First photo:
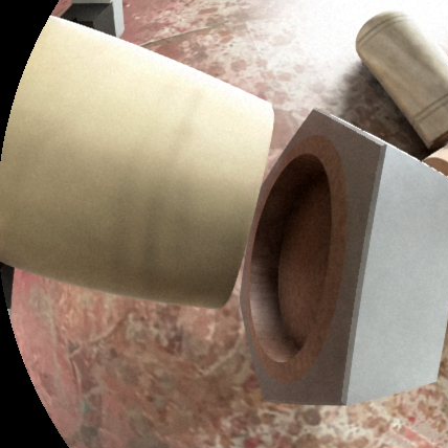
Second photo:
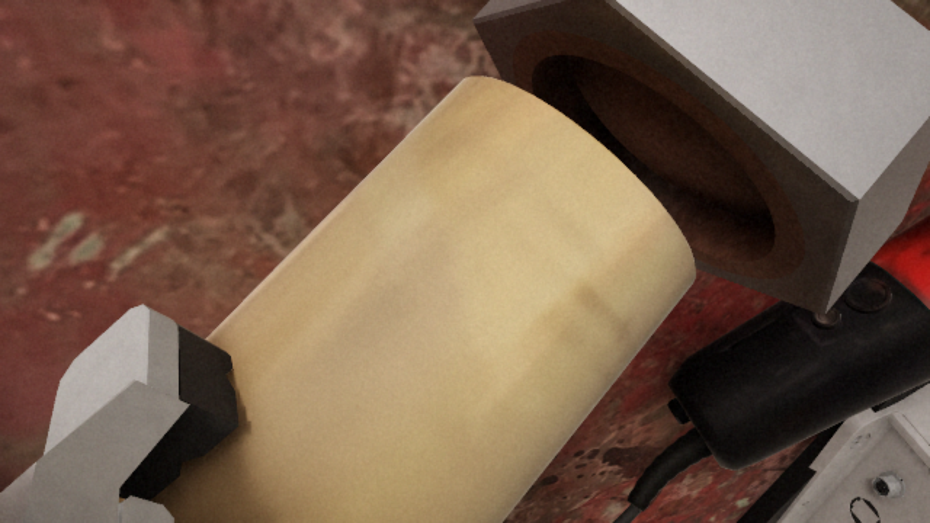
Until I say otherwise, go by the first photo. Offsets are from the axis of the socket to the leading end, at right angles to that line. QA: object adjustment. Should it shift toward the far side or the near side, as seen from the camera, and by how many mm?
Near side, 3.1 mm
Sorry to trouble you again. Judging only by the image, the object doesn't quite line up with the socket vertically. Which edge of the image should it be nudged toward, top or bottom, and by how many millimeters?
Bottom, 10.9 mm
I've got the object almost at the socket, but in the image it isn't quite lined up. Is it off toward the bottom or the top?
top
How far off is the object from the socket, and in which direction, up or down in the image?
10.9 mm up
